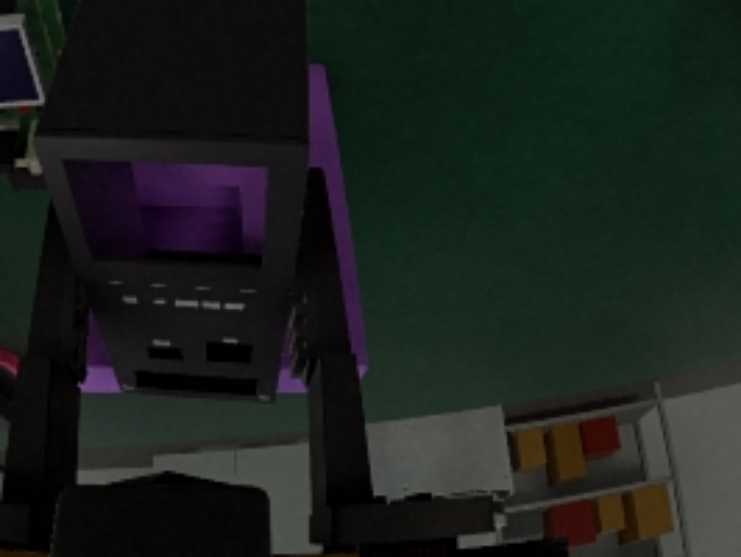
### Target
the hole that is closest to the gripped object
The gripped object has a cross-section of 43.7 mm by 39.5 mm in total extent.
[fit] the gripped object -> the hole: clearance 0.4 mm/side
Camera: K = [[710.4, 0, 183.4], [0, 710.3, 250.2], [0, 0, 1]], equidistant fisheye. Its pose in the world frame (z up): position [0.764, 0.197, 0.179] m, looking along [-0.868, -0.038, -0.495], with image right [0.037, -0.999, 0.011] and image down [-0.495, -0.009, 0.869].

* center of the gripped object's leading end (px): (205,323)
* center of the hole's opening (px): (174,247)
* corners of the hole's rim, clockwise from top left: (108,183), (240,185), (247,318), (101,316)
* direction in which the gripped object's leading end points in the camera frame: [0.06, 0.55, 0.83]
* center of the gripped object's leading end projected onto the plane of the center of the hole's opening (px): (204,330)
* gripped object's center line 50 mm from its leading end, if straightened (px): (220,225)

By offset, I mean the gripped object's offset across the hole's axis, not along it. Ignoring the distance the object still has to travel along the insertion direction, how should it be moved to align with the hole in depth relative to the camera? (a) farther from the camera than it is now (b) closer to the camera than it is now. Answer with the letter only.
a

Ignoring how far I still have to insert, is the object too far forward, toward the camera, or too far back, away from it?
It's too far forward.

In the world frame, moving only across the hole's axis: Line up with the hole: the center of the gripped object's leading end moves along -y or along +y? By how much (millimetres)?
+y, 8.0 mm

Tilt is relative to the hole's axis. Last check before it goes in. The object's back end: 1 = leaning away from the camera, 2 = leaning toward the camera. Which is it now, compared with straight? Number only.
1

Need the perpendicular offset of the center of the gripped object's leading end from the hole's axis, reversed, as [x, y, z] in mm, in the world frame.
[0.0, 8.0, -26.1]

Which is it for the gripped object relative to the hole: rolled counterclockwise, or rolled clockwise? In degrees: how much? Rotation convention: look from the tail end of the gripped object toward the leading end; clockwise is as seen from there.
clockwise, 6°

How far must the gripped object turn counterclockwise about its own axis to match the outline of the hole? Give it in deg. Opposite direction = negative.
6

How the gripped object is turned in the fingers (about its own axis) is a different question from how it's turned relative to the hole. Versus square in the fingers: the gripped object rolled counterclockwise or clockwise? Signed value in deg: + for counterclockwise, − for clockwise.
-5

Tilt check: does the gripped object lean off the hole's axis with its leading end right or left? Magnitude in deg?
right, 6°

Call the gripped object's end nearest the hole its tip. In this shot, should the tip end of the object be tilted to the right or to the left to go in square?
It should be tilted to the left.

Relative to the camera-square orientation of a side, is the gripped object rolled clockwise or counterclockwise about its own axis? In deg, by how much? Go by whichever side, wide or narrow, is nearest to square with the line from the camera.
clockwise, 9°

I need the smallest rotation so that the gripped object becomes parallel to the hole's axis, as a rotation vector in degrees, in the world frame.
[0, -4, -6]
